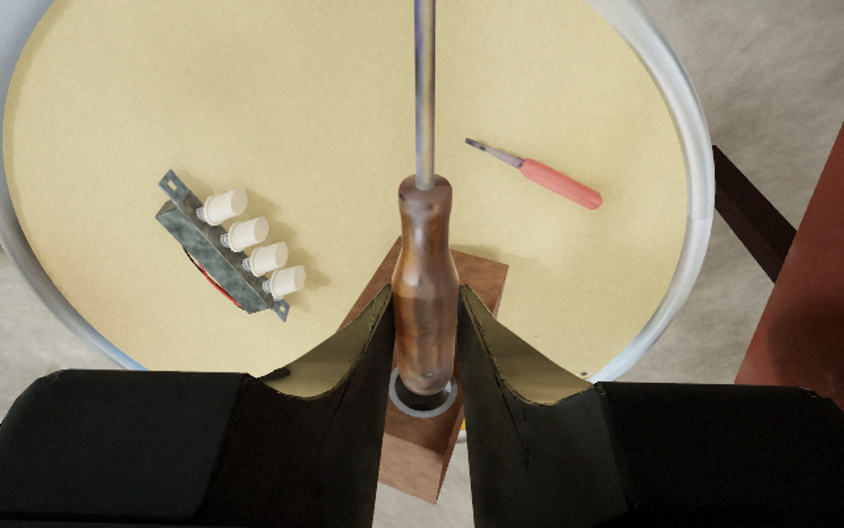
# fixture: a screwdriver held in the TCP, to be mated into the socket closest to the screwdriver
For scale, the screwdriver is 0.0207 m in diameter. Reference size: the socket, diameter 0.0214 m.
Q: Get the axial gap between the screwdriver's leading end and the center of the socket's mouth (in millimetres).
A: 3.0 mm
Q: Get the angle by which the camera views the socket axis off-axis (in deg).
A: 33°
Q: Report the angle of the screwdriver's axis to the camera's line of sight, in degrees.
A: 34°
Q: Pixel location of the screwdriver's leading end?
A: [425, 376]
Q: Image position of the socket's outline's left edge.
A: [394, 383]
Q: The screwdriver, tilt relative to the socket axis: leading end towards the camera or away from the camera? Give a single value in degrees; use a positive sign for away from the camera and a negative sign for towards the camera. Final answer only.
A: 0
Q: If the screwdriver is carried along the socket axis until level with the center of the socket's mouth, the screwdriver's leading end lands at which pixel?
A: [425, 380]
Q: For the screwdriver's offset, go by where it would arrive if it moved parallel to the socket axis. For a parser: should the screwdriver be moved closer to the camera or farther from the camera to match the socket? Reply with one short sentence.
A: It should be moved closer to the camera.
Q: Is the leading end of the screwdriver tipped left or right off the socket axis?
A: right
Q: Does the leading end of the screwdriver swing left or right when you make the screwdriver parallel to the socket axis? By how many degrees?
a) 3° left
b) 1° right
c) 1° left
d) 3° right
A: a
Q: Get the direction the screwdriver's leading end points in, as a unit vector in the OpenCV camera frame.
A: [0.01, 0.75, 0.67]
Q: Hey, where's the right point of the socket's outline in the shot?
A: [450, 388]
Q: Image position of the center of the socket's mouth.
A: [422, 385]
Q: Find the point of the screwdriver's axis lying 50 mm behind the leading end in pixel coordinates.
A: [425, 281]
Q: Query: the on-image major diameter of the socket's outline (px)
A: 56 px
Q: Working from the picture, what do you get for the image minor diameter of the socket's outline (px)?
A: 49 px
